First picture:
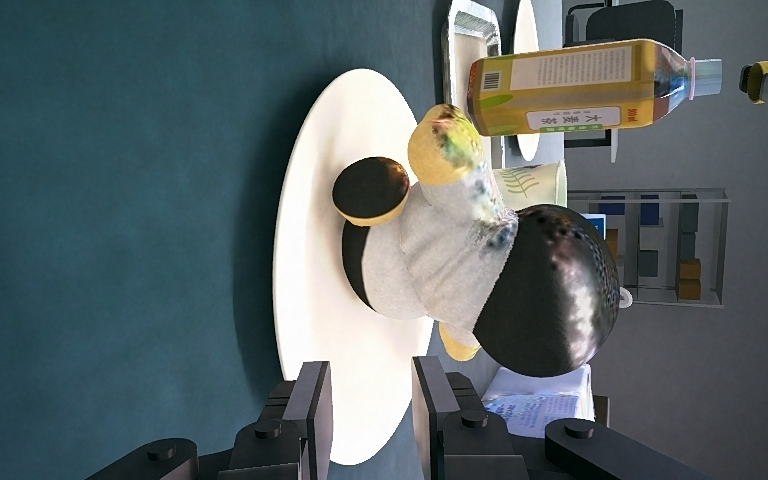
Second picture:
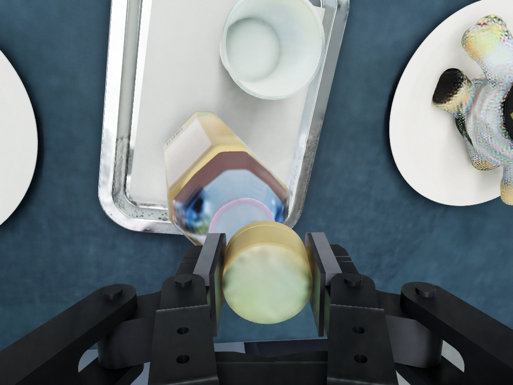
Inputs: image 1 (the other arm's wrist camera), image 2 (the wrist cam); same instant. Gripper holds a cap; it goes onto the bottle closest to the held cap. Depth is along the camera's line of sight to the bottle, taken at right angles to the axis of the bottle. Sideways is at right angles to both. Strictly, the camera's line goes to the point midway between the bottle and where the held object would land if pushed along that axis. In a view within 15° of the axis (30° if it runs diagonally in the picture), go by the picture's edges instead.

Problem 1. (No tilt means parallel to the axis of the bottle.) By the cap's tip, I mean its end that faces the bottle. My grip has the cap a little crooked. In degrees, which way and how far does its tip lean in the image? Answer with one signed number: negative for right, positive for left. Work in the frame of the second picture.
-11°
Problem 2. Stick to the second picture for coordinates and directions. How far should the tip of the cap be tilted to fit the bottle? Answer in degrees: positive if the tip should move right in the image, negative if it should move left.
-11°
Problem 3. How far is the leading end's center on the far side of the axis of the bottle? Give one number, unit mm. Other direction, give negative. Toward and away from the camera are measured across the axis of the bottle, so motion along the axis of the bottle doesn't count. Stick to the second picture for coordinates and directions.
-6.8
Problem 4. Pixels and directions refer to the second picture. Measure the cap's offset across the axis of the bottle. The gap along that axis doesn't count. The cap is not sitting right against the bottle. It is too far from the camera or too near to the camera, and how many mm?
Too near to the camera, by 6.8 mm.
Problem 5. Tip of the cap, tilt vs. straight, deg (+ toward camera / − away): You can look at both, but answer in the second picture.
-7°
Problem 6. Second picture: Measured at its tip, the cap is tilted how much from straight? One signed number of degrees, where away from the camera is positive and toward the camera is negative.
+7°
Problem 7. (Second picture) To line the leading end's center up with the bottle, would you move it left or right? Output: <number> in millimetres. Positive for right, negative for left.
-3.5
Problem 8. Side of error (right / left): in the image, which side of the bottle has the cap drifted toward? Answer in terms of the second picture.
Right
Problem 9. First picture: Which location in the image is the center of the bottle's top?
(719,76)
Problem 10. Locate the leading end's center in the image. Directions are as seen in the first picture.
(755,83)
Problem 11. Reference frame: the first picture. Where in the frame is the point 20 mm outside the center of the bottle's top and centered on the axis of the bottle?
(748,73)
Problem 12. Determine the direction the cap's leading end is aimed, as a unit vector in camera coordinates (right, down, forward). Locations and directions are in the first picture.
[-0.98, 0.05, 0.19]
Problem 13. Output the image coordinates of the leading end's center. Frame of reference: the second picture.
(265,258)
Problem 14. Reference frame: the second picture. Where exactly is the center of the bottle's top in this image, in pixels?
(251,248)
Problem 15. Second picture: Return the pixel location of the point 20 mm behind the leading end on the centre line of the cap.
(266,284)
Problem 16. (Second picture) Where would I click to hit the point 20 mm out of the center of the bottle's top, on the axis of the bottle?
(261,269)
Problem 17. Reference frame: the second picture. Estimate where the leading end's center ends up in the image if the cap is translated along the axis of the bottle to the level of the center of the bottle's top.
(252,232)
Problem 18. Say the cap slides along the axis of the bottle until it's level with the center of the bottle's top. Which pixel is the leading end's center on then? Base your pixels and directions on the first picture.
(719,85)
